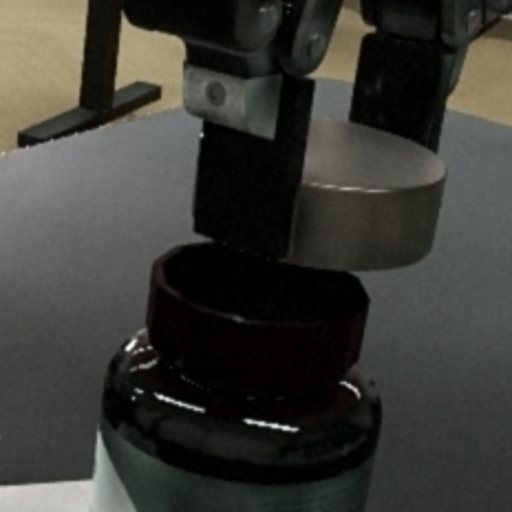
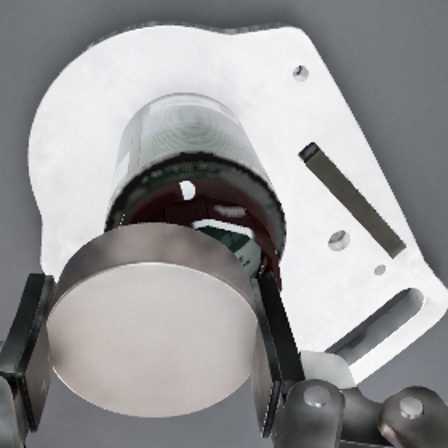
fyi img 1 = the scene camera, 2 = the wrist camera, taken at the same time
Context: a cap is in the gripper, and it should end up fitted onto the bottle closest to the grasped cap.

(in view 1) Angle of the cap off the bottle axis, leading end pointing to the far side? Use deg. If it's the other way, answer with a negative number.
-1
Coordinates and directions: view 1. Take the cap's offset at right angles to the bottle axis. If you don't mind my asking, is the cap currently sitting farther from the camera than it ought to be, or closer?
farther
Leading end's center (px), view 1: (311, 225)
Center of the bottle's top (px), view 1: (261, 280)
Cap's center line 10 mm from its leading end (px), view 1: (318, 183)
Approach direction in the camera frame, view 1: [-0.14, 0.91, 0.39]
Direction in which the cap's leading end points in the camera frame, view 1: [-0.13, 0.91, 0.38]
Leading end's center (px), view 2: (154, 306)
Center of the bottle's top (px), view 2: (202, 290)
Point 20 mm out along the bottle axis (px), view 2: (208, 334)
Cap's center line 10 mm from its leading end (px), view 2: (153, 330)
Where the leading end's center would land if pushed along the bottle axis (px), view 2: (154, 285)
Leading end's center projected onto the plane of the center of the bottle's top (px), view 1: (304, 268)
